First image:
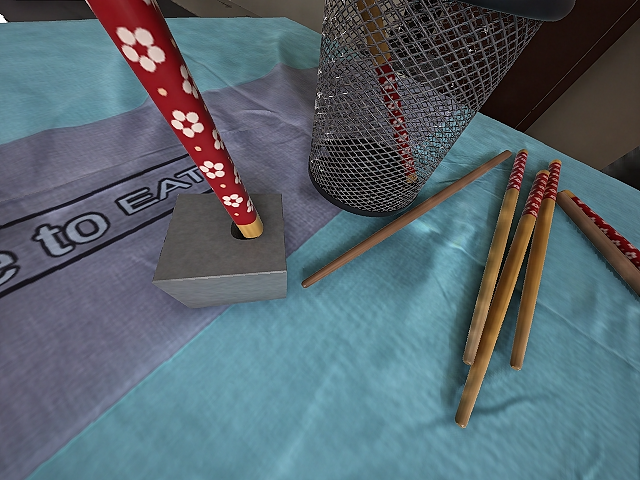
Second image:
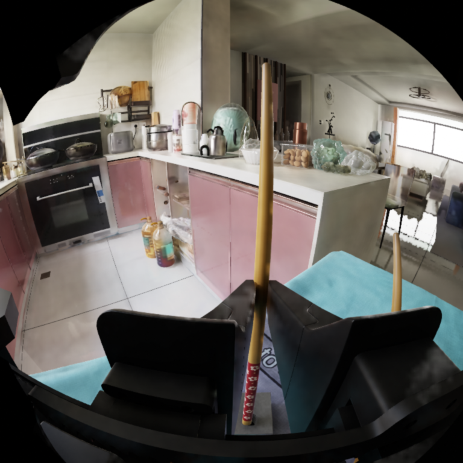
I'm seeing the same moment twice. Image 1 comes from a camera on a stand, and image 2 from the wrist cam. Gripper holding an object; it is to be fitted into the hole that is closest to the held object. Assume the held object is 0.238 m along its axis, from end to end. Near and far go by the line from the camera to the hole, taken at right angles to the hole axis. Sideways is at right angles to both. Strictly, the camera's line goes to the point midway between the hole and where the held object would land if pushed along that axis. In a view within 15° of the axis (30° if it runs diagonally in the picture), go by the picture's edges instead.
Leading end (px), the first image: (254, 231)
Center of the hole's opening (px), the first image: (246, 227)
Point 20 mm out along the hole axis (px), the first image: (236, 188)
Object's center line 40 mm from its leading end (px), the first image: (193, 125)
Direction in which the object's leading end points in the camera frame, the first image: [0.04, 0.52, 0.85]
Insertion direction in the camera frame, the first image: [-0.15, 0.54, 0.83]
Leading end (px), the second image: (246, 422)
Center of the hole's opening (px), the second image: (250, 419)
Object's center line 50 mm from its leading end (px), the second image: (250, 391)
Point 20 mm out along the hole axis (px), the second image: (252, 412)
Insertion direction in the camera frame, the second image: [0.00, 0.90, 0.43]
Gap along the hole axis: 1.4 mm
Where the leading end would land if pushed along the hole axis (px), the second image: (246, 422)
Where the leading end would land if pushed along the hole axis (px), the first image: (254, 233)
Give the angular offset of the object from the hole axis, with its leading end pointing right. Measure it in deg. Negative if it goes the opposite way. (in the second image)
+2.2
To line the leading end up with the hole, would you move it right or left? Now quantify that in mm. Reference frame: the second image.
Right, 2.3 mm
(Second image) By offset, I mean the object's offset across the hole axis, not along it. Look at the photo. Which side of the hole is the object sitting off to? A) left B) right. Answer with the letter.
A
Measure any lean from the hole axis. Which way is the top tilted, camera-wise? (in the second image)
Away from the camera.
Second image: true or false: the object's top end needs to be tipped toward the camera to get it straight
true
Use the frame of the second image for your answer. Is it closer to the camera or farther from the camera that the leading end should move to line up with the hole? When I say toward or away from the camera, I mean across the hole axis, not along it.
Farther
